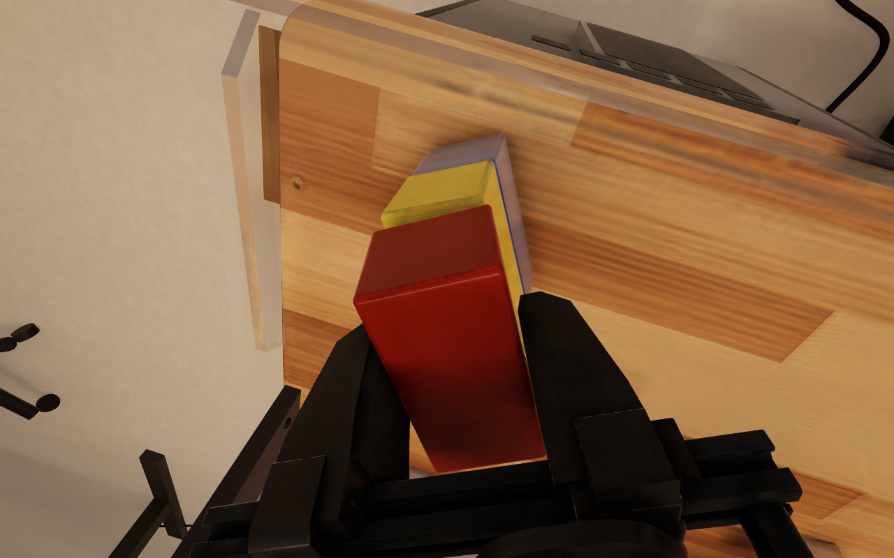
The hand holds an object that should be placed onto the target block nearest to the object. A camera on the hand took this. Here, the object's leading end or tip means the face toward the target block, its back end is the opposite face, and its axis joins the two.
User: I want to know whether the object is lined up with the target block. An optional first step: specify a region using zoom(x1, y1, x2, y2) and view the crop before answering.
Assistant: zoom(230, 60, 610, 440)
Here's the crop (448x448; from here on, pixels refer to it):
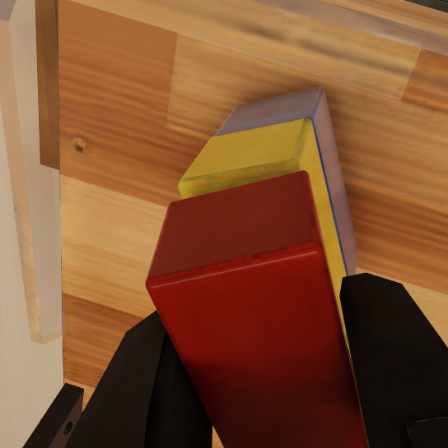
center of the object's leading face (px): (271, 295)
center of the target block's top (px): (268, 284)
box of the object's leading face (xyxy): [167, 166, 353, 390]
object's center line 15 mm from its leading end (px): (273, 339)
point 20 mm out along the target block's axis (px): (251, 340)
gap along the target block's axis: 4.5 mm
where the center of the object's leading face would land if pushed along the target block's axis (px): (274, 284)

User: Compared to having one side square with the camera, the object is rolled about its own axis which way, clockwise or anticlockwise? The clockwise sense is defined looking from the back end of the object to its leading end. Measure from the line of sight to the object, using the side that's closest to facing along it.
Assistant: anticlockwise

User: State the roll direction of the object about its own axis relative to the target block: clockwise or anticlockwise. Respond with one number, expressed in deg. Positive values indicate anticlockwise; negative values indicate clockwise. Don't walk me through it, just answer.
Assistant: -1

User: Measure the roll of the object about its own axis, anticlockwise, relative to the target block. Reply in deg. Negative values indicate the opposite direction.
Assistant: -1

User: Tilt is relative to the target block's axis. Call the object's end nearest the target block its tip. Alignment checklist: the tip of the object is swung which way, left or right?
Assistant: left

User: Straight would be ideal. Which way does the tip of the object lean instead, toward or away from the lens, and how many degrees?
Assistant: Away from the lens, 3°

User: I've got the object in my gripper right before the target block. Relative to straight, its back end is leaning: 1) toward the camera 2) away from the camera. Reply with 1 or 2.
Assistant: 1

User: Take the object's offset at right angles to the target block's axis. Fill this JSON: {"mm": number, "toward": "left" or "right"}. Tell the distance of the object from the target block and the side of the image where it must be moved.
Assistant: {"mm": 1.5, "toward": "left"}

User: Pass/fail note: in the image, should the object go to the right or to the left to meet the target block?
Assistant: To the left
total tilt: 12°
